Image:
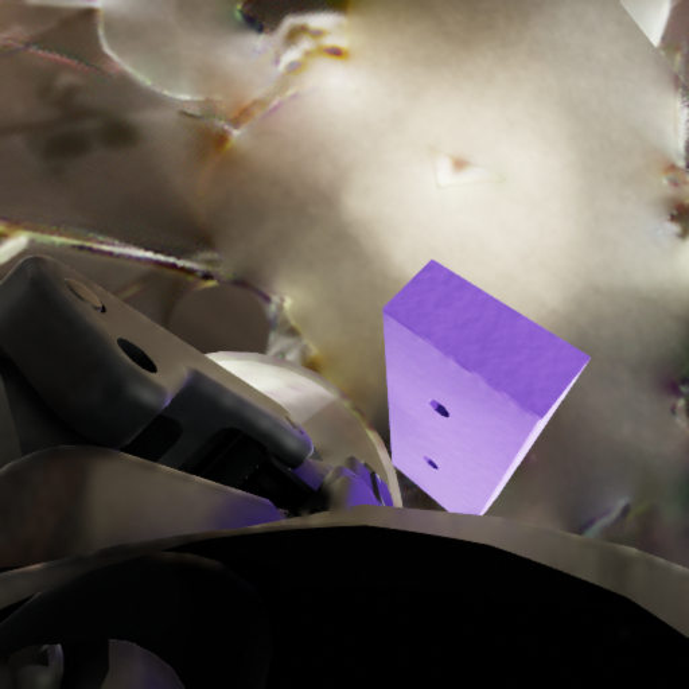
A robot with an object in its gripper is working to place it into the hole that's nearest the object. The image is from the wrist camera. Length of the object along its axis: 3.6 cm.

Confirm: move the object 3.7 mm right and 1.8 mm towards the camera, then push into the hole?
No. Swing the object's tail end 8.2° towards the camera, pivoting on its leading end. Then make that move, and push it straight in.
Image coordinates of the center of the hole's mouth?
(439, 408)
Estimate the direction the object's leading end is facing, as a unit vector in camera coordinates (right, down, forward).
[0.69, -0.70, 0.16]
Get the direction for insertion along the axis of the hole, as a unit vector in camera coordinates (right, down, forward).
[0.68, -0.67, 0.30]
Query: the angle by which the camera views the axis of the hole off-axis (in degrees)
70.5°
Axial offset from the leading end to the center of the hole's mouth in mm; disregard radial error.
26.5 mm
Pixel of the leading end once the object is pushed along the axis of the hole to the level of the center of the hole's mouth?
(428, 401)
